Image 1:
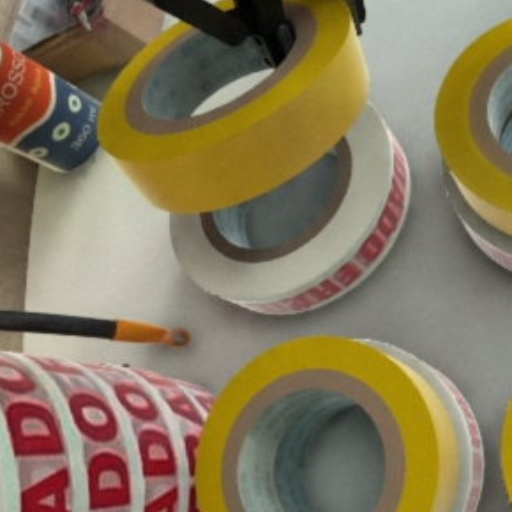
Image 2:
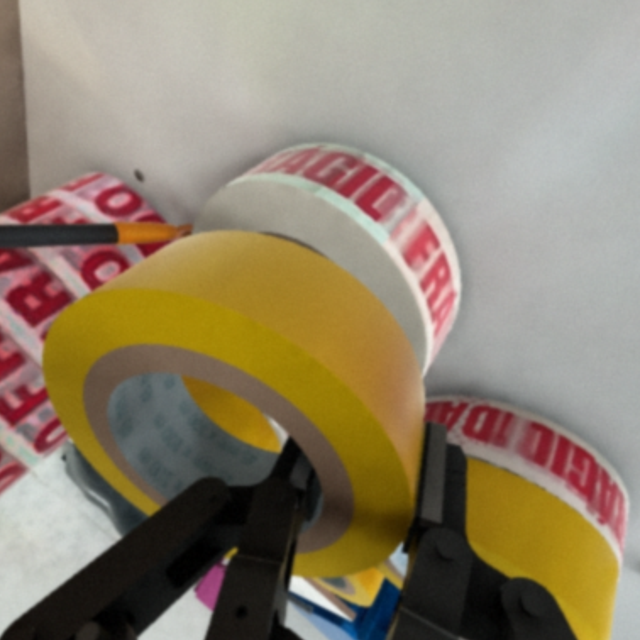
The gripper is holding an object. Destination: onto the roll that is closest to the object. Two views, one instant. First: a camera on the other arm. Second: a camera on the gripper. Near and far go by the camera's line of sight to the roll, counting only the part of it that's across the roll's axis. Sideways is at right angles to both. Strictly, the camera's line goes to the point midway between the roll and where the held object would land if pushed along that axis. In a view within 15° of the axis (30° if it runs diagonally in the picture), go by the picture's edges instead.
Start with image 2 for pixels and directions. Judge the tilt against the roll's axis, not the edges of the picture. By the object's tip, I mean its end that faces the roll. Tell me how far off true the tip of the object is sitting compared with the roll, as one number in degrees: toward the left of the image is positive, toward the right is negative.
6°

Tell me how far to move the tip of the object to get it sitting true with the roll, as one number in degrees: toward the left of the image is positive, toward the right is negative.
-6°

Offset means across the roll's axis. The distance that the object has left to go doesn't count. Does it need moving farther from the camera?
Yes.

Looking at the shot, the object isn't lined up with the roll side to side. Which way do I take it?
Left

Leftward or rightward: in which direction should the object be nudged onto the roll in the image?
Leftward

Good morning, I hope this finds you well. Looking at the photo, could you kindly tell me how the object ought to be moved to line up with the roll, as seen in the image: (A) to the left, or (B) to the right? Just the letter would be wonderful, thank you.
A

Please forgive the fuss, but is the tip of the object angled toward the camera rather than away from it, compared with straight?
No
